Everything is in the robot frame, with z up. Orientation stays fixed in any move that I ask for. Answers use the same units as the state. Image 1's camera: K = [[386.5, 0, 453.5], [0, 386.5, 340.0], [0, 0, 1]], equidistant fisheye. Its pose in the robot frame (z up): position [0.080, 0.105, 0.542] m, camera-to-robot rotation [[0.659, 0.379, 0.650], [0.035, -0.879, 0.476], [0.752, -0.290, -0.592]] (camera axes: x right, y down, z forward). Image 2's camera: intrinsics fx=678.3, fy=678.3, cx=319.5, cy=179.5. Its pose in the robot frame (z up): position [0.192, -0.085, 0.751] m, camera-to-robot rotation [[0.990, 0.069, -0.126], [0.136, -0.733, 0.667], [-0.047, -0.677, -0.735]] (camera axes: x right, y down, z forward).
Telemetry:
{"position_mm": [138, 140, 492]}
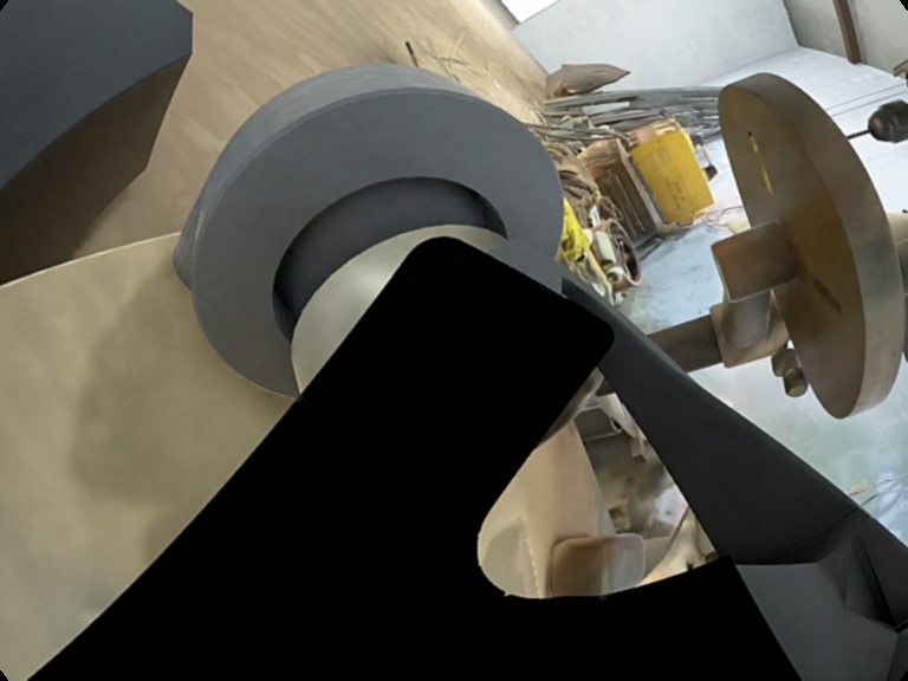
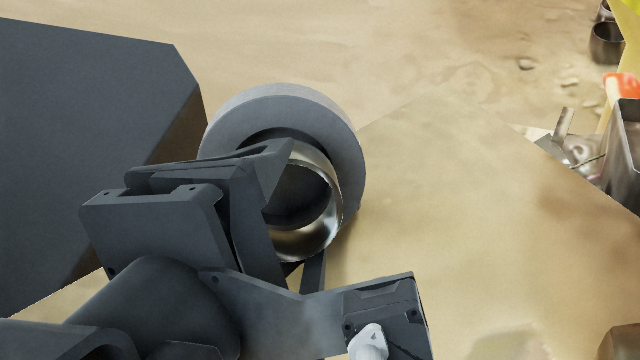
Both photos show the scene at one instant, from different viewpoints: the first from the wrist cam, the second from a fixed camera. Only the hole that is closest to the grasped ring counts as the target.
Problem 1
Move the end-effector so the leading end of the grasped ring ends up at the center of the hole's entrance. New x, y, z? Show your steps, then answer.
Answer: Now at [138, 140, 492]
Move by [-4, 11, -4]
x: 138 - 4 = 134
y: 140 + 11 = 151
z: 492 - 4 = 488
=> [134, 151, 488]
